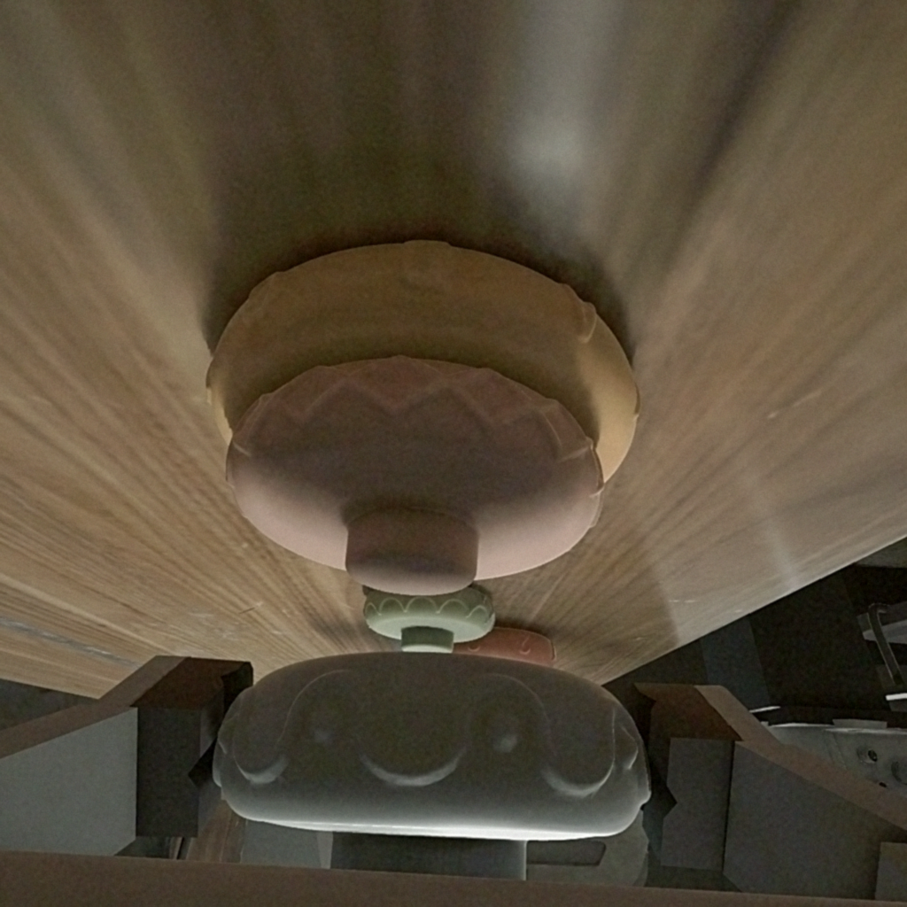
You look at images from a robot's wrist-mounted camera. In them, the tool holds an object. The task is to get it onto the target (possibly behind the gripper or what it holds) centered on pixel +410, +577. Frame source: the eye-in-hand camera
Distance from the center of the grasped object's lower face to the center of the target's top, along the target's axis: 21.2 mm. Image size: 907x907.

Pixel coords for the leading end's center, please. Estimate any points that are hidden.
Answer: (437, 694)
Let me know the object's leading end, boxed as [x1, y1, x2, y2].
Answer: [260, 644, 613, 724]
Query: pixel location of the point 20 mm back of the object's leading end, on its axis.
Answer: (429, 852)
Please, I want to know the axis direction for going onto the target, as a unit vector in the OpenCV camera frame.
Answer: [0.04, -0.85, 0.53]
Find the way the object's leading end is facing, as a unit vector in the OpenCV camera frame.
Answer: [0.04, -0.80, 0.60]
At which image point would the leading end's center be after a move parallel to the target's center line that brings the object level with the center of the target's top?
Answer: (444, 567)
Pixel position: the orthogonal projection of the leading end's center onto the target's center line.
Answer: (399, 698)
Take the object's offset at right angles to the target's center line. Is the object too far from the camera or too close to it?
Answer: Too close to the camera, by 7 mm.
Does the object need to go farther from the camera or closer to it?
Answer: Farther from the camera, by 7 mm.
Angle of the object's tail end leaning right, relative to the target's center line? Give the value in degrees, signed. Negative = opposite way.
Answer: 0
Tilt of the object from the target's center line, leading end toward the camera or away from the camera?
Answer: away
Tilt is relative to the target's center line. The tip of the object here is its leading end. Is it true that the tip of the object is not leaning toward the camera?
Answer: Yes
